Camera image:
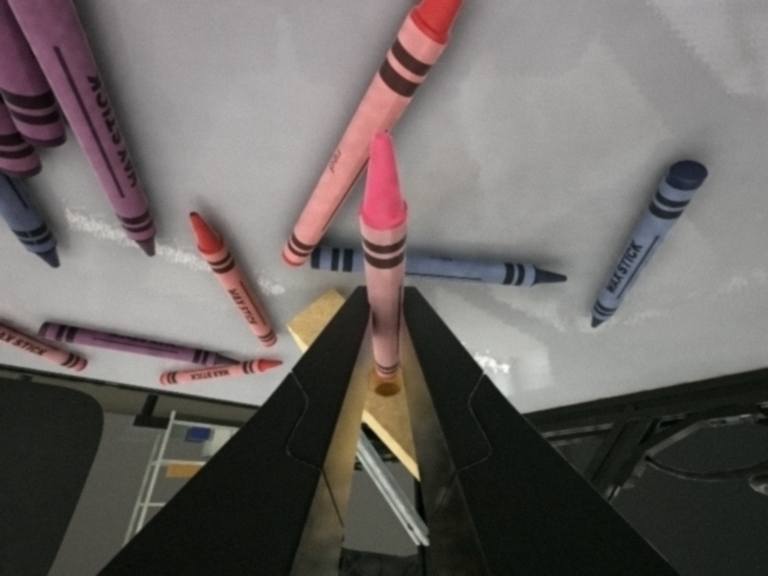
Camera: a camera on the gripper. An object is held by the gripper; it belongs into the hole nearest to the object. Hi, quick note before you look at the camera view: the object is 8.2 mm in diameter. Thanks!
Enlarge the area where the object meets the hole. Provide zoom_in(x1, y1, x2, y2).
zoom_in(320, 330, 420, 430)
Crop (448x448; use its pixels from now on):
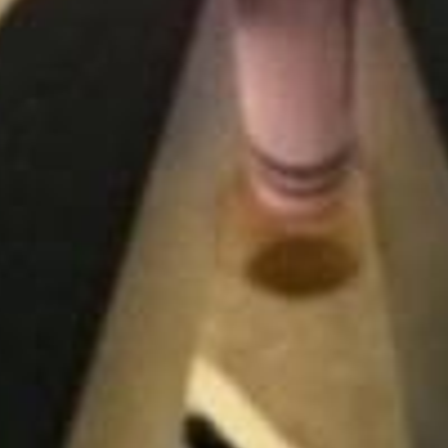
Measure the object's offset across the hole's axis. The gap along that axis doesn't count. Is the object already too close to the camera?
No
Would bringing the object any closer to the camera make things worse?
No
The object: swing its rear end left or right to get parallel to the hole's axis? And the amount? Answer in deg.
Left, 0.8 degrees
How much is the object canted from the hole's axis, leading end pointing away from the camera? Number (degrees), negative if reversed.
-0.7
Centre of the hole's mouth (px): (299, 218)
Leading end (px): (302, 176)
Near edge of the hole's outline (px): (304, 300)
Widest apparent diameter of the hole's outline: 160 px
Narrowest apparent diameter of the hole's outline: 156 px
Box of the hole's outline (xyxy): [220, 142, 378, 298]
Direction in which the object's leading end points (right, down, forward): [0.02, 0.53, 0.85]
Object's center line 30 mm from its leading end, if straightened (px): (293, 21)
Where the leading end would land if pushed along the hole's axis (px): (303, 181)
